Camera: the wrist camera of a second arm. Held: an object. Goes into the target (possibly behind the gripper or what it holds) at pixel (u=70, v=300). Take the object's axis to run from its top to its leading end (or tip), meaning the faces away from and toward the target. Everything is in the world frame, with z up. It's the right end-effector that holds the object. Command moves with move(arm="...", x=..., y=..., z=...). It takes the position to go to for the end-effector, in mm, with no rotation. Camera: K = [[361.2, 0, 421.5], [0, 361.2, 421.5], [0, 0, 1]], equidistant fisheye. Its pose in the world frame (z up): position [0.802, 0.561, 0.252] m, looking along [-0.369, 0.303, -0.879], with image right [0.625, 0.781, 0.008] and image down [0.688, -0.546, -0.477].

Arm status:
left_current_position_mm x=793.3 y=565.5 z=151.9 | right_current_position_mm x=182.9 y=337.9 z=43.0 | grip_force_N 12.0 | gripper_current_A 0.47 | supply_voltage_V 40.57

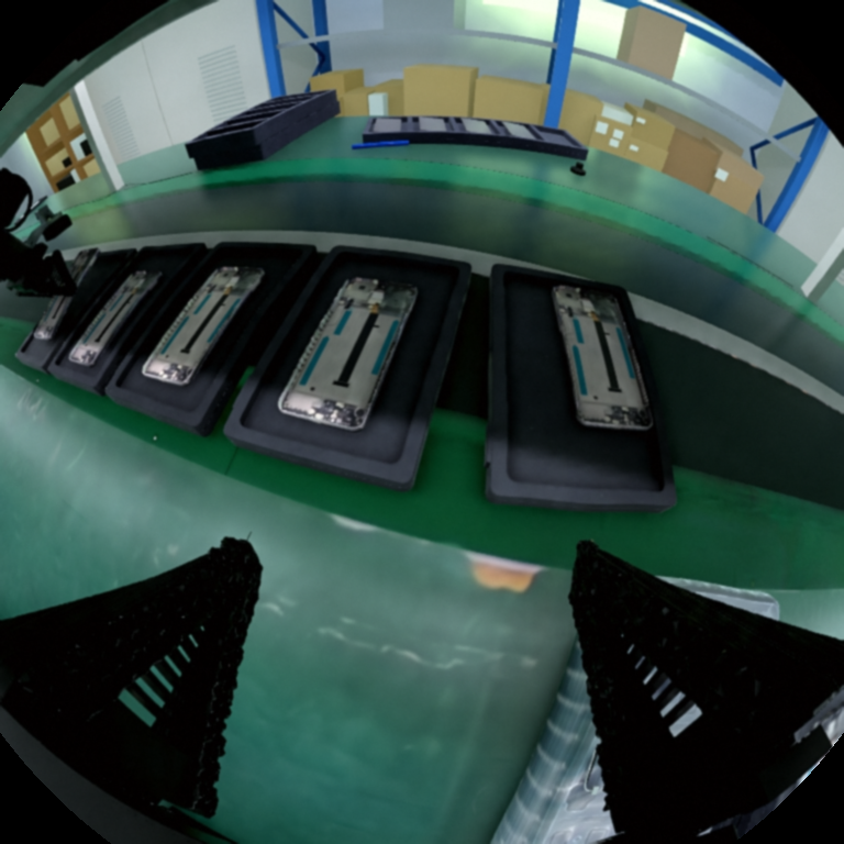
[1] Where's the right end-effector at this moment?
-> x=182.9 y=337.9 z=43.0
